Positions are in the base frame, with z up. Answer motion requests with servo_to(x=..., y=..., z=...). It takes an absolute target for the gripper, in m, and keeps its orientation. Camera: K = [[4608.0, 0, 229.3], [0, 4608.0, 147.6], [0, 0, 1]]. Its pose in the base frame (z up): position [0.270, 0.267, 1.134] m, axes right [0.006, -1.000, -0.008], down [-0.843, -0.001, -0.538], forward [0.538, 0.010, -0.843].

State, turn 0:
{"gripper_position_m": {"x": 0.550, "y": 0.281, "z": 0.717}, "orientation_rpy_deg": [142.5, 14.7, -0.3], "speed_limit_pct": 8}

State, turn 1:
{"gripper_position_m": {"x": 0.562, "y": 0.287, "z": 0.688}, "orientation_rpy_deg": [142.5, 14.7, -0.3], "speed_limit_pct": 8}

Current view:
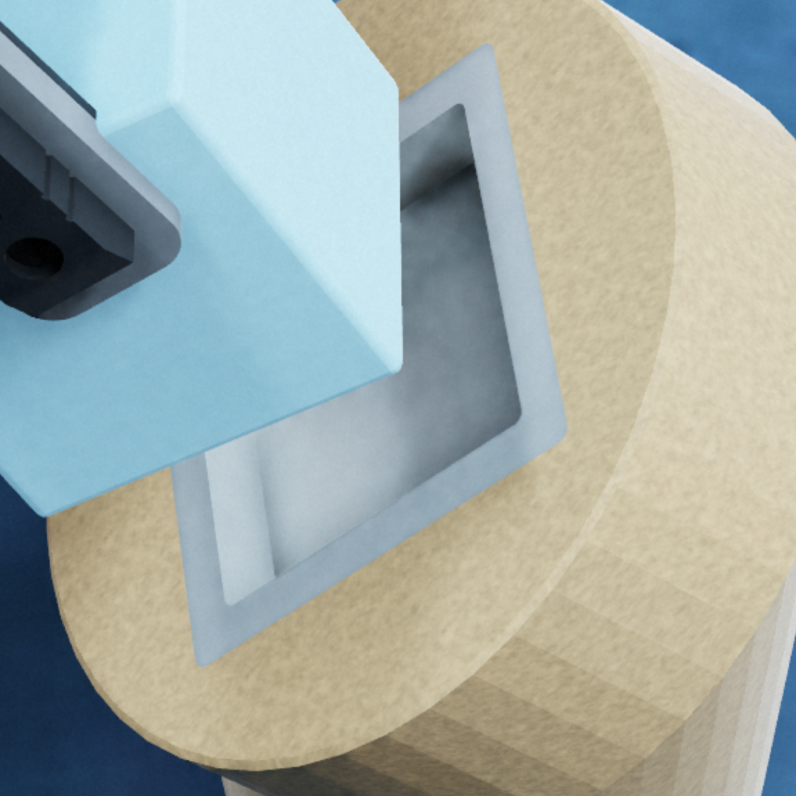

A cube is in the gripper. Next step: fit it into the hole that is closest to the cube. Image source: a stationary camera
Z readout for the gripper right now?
0.688 m
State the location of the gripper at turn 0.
{"x": 0.550, "y": 0.281, "z": 0.717}
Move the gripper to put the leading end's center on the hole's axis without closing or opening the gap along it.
servo_to(x=0.573, y=0.295, z=0.681)
